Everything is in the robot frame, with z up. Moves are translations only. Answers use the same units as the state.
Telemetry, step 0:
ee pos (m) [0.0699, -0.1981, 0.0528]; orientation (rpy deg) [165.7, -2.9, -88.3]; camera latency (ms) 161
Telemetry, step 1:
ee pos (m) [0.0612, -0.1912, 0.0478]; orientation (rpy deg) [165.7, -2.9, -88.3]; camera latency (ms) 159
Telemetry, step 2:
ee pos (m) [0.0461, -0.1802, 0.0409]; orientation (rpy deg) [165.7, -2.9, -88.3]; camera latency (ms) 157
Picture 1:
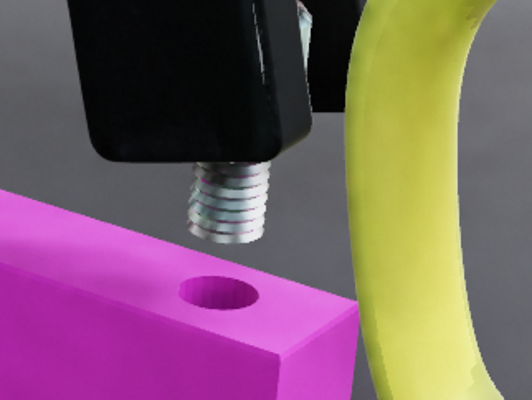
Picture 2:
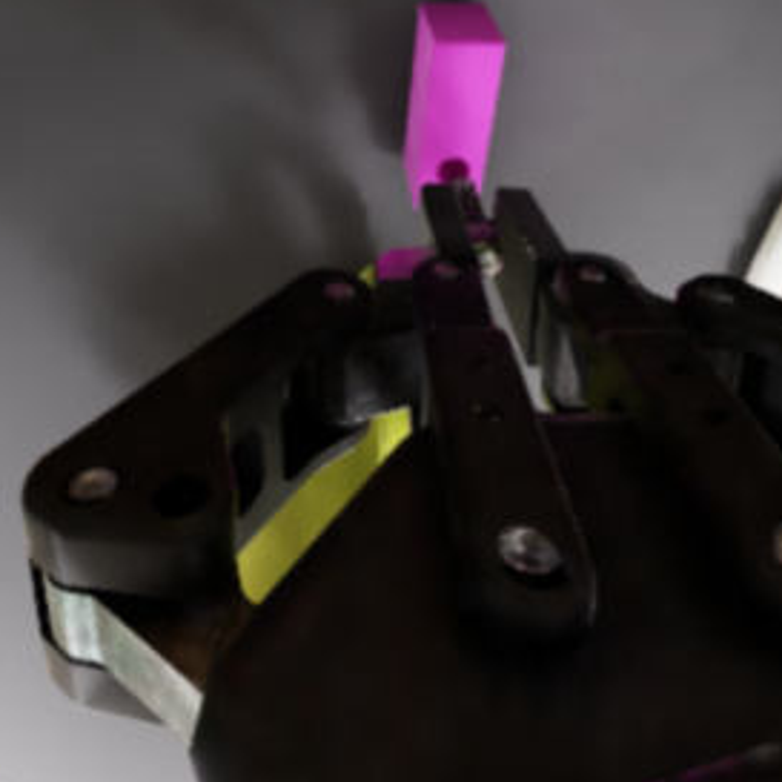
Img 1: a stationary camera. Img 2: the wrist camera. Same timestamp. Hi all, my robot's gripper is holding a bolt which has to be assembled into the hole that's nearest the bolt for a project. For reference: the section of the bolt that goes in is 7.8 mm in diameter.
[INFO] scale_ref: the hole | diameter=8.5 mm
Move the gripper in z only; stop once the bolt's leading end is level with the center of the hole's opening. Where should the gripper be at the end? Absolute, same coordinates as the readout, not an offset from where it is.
[0.0461, -0.1802, 0.0336]
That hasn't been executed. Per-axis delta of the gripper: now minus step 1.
[-0.0151, 0.0110, -0.0069]
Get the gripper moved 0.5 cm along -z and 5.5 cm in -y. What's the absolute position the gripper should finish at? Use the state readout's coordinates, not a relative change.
[0.0461, -0.2352, 0.0359]
